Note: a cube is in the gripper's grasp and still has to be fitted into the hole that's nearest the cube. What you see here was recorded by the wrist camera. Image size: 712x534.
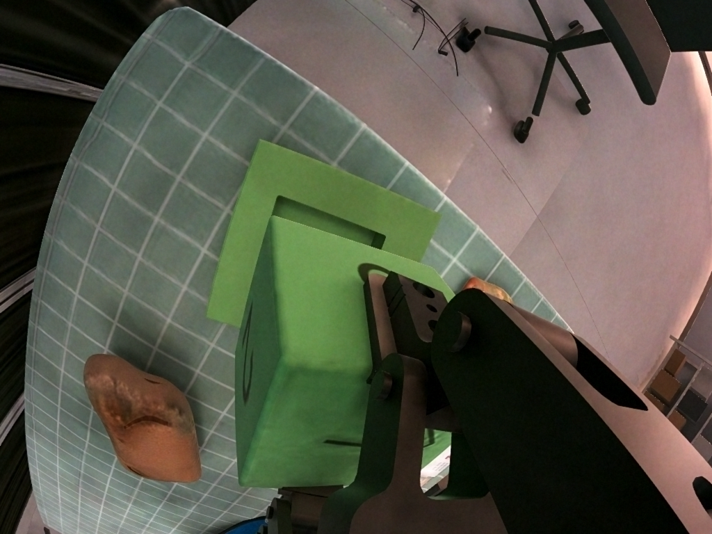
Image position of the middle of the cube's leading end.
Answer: (330, 310)
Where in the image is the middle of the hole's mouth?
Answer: (316, 266)
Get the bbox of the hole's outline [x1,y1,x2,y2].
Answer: [244, 194, 390, 327]
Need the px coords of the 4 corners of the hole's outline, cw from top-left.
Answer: (278, 194), (390, 236), (349, 327), (244, 296)
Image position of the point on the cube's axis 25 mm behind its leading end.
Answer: (344, 354)
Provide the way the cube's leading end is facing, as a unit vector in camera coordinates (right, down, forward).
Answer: [-0.26, -0.53, 0.81]
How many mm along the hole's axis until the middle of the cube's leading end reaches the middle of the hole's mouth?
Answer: 81 mm
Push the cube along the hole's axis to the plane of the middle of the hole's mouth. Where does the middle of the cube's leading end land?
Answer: (313, 253)
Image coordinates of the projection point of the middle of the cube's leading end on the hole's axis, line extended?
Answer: (334, 329)
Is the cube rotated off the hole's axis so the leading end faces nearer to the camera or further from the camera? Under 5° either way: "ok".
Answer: Nearer
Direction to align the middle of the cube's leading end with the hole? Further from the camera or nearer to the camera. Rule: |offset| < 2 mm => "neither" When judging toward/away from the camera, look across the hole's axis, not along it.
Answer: Further
